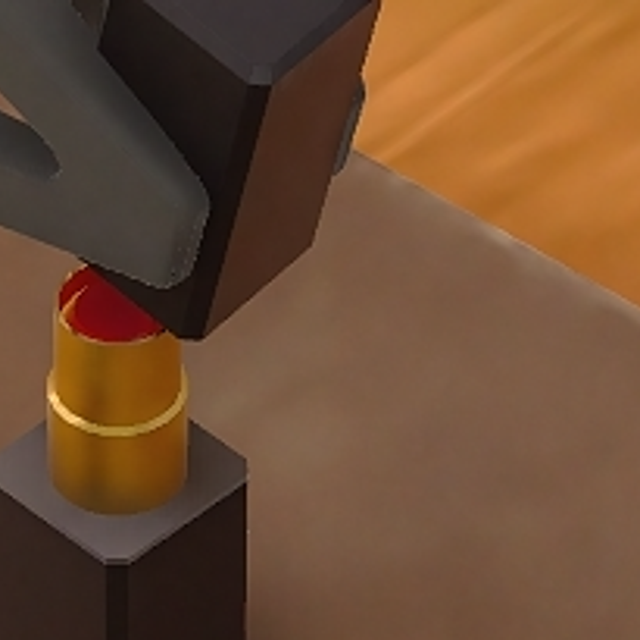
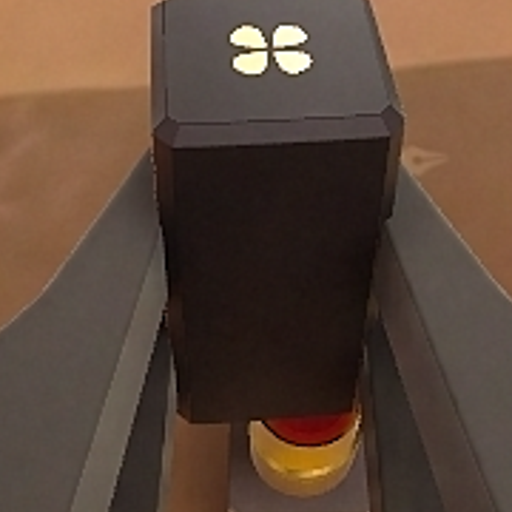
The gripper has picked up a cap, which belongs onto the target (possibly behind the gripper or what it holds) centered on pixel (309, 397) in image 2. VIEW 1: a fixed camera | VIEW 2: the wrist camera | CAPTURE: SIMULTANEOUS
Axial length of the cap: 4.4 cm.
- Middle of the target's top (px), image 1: (117, 301)
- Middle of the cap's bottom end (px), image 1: (181, 231)
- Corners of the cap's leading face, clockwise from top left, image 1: (38, 226), (170, 115), (323, 236), (191, 350)
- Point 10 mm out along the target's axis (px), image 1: (117, 229)
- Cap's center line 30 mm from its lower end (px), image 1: (229, 52)
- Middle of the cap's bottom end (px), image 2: (263, 345)
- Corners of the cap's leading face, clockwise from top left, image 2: (170, 281), (339, 271), (366, 412), (176, 425)
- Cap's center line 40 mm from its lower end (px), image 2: (269, 83)
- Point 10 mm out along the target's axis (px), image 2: (312, 369)
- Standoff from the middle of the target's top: 9 mm
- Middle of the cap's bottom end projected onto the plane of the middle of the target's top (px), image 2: (263, 370)
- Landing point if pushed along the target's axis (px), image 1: (180, 292)
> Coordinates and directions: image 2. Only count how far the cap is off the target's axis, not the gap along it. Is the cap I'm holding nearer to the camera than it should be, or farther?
It's farther than it should be.
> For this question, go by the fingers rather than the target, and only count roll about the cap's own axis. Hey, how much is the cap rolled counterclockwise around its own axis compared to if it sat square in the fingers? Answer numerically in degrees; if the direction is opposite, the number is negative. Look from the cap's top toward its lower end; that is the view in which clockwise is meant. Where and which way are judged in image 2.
5
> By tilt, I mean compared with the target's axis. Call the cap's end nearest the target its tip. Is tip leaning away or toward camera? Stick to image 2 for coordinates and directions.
toward
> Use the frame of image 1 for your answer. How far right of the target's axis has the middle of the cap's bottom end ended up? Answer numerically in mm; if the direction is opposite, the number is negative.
6
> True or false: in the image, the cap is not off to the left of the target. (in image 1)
True
